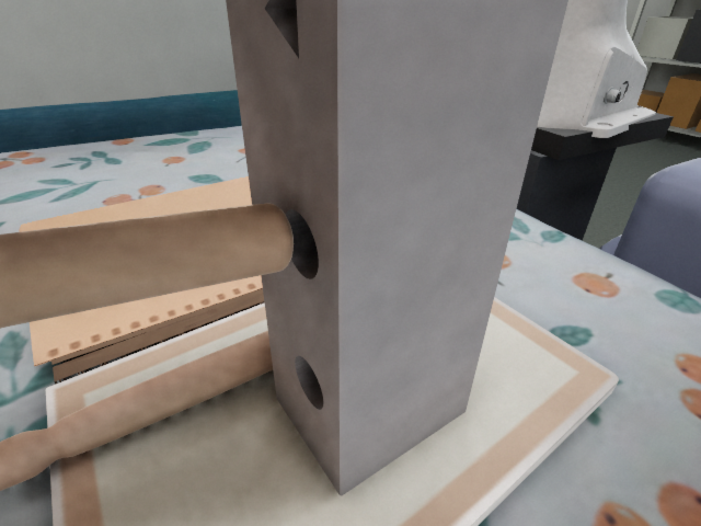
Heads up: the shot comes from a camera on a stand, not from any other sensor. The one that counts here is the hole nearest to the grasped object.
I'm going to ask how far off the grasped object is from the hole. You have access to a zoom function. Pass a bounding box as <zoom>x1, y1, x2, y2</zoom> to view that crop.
<zoom>10, 30, 420, 440</zoom>
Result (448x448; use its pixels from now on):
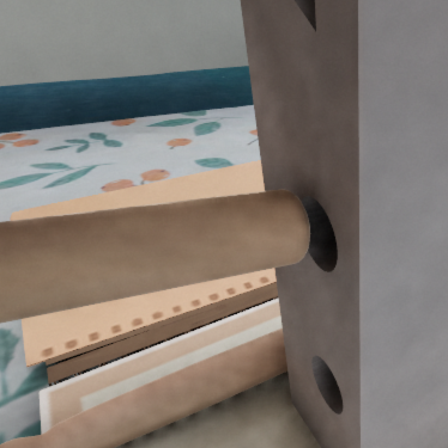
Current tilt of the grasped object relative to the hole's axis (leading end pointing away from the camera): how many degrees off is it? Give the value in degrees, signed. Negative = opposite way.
-1
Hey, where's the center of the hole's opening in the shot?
(317,234)
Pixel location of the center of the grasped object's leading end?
(304,224)
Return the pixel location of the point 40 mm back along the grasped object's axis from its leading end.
(98,257)
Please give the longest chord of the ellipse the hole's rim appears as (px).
79 px
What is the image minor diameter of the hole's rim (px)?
31 px
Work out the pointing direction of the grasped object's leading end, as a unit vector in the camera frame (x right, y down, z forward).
[0.86, -0.18, 0.48]
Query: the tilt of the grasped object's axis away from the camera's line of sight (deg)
69 degrees
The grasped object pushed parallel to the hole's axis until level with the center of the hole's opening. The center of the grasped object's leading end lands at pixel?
(311,222)
